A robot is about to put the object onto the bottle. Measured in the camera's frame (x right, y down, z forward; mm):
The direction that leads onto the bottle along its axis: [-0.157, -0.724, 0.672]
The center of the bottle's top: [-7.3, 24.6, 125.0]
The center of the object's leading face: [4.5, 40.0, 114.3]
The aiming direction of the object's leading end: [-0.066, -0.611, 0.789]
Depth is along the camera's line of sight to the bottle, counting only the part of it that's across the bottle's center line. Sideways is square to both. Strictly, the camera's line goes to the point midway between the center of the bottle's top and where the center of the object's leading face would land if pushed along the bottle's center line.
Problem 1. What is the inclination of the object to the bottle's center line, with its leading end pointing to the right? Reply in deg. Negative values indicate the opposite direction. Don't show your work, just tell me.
+4
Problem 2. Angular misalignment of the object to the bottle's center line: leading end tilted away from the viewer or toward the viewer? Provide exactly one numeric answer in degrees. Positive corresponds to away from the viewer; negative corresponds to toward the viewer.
+10
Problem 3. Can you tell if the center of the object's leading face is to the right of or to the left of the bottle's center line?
Right
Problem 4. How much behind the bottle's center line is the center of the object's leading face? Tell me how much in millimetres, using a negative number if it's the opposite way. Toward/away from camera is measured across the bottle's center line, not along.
+3
